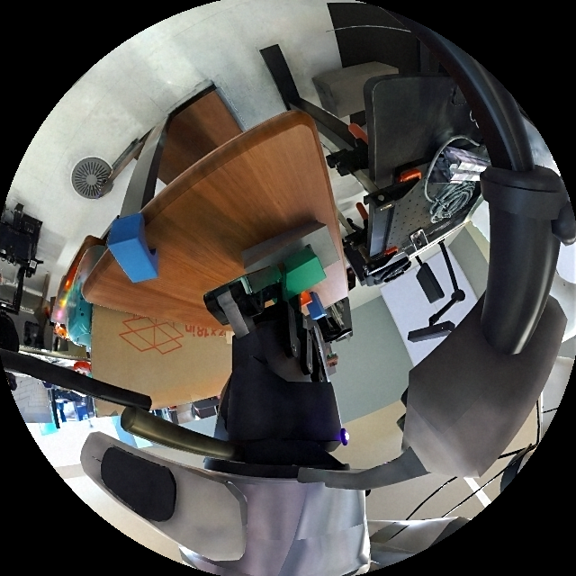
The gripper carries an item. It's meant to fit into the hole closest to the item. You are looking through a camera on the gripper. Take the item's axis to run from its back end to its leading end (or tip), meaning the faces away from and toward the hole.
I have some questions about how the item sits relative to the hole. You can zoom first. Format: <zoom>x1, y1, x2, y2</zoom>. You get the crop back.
<zoom>220, 220, 330, 330</zoom>
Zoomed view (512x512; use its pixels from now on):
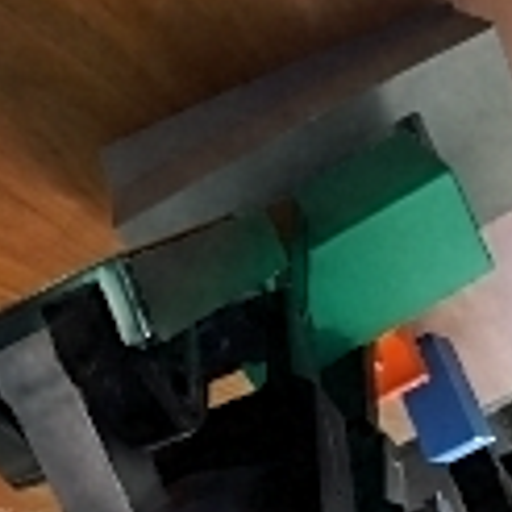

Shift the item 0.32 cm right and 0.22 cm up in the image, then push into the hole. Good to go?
No. Tilt the item's back end 2° left and 3° up in the image, pivoting on its leading end. Then make that move, and guide it straight in.

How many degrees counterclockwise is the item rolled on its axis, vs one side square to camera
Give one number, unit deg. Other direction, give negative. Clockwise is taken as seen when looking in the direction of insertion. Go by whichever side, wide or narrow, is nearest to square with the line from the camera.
-3

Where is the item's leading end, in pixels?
(321, 236)

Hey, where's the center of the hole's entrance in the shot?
(331, 221)

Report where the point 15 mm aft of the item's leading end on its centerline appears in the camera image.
(338, 263)

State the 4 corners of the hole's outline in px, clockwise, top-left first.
(190, 232), (417, 110), (463, 212), (248, 329)

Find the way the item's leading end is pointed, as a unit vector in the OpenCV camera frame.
[-0.26, -0.47, 0.85]

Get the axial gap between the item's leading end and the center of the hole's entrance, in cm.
0.35

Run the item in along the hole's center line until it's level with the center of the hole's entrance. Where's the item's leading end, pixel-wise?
(317, 231)
